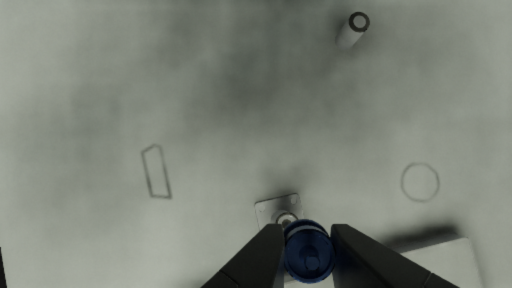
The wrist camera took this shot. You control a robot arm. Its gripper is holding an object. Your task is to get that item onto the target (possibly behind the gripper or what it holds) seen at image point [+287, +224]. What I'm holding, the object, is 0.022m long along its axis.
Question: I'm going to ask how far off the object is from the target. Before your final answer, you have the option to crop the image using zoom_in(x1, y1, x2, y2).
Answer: zoom_in(240, 188, 340, 288)
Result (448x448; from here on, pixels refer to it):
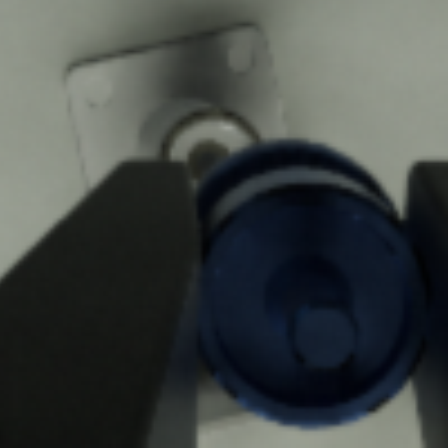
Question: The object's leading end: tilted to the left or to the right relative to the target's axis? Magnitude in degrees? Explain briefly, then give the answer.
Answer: Leading end at (288, 253)
20 mm back along its center line: (320, 327)
If it were straight, that would be at (363, 309)
The difference has a component of 42.7 px to the left
At about 18.96 px/mm, that's 42.7 / 18.96 = 2.3 mm
Its rear end leans asin(2.3 / 20) = 7° that way, so its leading end points to the right
Answer: Right, 7 degrees
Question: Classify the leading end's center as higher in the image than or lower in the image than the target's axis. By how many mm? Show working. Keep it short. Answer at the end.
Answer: Leading end at (288, 253), target at (213, 165)
Gap along the axis ≈ 21.7 mm
Pushed straight on, it lands at (231, 211)
Its miss has a component of 46.6 px toward the bottom of the picture
Scale that way ≈ 13.48 px/mm
Offset = 46.6 / 13.48 = 3.5 mm
Answer: Lower, 3.5 mm
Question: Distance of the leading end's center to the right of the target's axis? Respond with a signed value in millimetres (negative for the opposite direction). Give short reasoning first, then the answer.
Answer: Leading end at (288, 253), target at (213, 165)
Gap along the axis ≈ 21.7 mm
Pushed straight on, it lands at (231, 211)
Its miss has a component of 17.0 px to the right
Scale that way ≈ 13.12 px/mm
Offset = 17.0 / 13.12 = 1.3 mm
Answer: 1.3
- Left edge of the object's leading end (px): (172, 252)
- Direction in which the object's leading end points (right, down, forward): [0.04, 0.06, 1.00]
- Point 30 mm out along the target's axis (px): (293, 214)
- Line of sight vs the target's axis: 10 degrees
